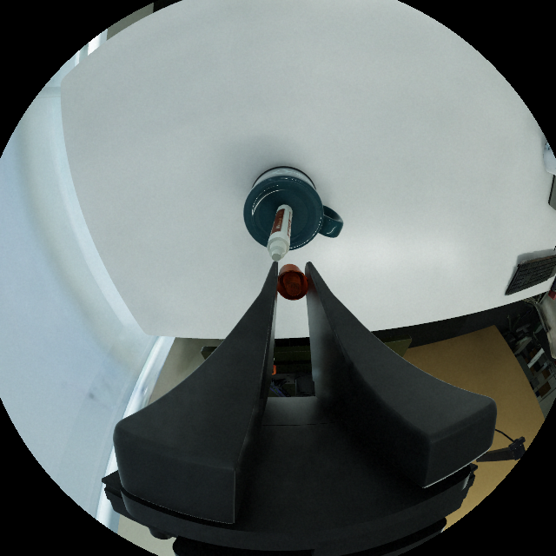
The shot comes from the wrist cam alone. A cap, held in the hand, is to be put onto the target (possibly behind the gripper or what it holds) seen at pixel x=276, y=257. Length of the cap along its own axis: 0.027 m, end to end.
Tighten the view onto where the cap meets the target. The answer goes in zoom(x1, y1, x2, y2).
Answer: zoom(240, 240, 340, 340)
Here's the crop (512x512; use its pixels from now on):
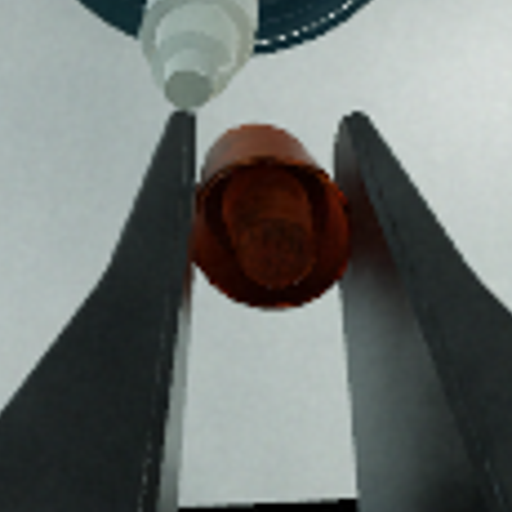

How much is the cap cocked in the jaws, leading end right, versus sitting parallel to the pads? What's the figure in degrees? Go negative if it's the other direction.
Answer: 2

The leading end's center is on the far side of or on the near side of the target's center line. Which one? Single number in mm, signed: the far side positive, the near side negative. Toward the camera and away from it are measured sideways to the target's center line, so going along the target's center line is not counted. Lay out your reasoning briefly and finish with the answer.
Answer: Leading end at (258, 176), target at (188, 90)
Gap along the axis ≈ 11.0 mm
Pushed straight on, it lands at (257, 131)
Its miss has a component of 40.2 px to the far side
Scale that way ≈ 6.28 px/mm
Offset = 40.2 / 6.28 = 6.4 mm
Answer: 6.4

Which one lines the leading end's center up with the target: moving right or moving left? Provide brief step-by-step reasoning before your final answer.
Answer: Leading end at (258, 176), target at (188, 90)
Gap along the axis ≈ 11.0 mm
Pushed straight on, it lands at (257, 131)
Its miss has a component of 69.9 px right
Scale that way ≈ 7.31 px/mm
Offset = 69.9 / 7.31 = 9.6 mm
Answer: Left

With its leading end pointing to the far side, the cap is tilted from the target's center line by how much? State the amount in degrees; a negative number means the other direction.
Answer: 15

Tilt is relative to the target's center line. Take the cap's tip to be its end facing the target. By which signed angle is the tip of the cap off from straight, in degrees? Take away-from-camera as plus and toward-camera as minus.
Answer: +15°
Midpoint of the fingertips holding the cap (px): (261, 128)
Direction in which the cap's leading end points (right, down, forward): [0.04, -0.34, 0.94]
